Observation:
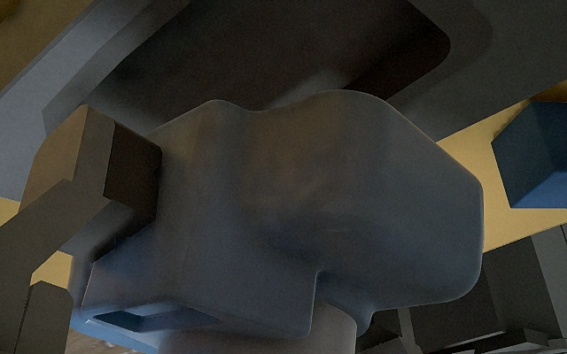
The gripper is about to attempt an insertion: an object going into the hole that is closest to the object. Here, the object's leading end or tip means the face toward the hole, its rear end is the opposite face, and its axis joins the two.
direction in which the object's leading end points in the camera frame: [0.14, -0.87, 0.47]
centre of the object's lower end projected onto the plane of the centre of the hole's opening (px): (246, 98)
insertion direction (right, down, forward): [-0.11, -0.88, 0.46]
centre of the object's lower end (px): (254, 183)
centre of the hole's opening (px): (242, 99)
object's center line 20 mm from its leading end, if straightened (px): (263, 274)
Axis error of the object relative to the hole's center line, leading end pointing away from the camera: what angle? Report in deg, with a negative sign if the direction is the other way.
1
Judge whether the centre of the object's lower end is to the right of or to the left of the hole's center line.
right
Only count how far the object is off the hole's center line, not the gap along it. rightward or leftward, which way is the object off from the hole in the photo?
rightward
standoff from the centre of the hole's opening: 22 mm
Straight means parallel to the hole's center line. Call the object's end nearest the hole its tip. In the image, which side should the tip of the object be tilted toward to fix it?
Left
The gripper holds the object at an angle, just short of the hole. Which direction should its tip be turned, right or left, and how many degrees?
Left, 14 degrees
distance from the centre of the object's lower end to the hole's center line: 1 mm
